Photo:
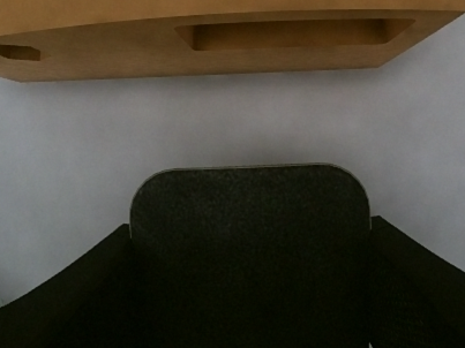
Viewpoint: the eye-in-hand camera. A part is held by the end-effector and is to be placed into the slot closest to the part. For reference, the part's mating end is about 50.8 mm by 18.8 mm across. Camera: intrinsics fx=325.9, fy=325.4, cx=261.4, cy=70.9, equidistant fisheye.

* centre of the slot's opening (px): (296, 35)
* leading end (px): (247, 165)
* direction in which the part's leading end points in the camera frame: [-0.05, -0.96, 0.26]
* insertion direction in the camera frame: [-0.04, -0.98, 0.19]
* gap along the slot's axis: 29 mm
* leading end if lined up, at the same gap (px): (303, 163)
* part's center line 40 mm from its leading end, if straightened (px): (254, 317)
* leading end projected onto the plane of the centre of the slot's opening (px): (242, 39)
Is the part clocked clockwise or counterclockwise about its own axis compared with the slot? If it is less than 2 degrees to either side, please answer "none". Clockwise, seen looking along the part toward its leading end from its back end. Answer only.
clockwise
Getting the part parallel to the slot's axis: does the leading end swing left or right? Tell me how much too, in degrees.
right, 1 degree
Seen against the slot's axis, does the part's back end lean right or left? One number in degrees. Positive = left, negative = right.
-1
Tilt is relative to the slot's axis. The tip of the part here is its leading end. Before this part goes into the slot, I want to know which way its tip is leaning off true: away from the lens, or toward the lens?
Away from the lens
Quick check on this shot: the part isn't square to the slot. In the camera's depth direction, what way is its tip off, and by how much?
Away from the camera, 4°
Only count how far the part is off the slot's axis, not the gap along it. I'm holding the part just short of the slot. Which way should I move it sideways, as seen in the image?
Right.
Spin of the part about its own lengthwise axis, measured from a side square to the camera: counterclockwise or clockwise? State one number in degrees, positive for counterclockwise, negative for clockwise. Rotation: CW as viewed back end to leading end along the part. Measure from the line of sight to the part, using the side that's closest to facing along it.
1
